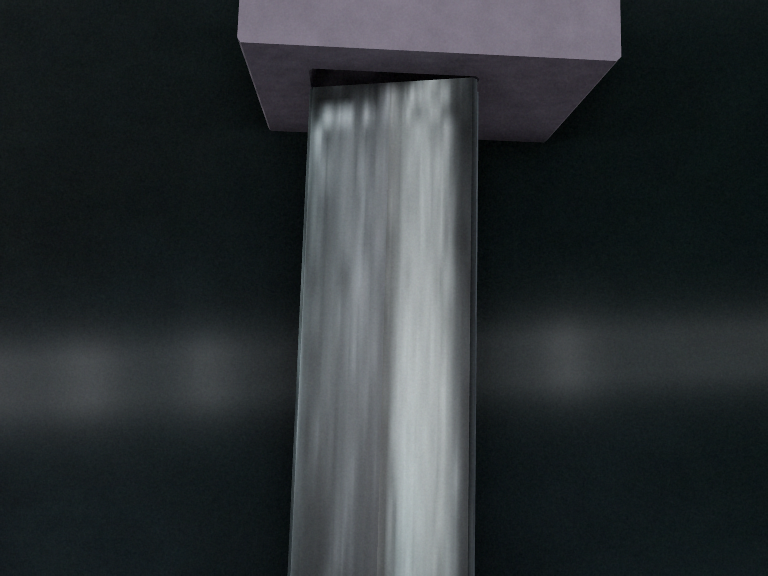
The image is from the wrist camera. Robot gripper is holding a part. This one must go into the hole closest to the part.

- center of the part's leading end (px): (394, 92)
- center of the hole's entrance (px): (393, 83)
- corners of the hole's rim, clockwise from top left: (308, 68), (480, 76), (471, 97), (311, 89)
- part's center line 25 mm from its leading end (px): (390, 243)
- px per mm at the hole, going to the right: 5.9
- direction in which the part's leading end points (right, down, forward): [0.03, -0.99, 0.13]
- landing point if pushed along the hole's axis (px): (394, 73)
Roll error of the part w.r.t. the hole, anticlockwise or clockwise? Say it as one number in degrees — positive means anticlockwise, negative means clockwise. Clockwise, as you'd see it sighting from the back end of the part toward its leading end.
14
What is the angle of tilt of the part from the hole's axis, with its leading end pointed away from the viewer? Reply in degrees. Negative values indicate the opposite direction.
1
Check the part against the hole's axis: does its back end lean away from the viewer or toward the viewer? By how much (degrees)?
1° toward
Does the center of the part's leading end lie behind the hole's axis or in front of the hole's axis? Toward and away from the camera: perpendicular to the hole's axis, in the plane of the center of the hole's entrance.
in front
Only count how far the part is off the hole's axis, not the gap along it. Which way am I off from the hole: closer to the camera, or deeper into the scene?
Closer to the camera.
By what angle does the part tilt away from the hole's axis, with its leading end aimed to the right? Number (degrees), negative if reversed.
0
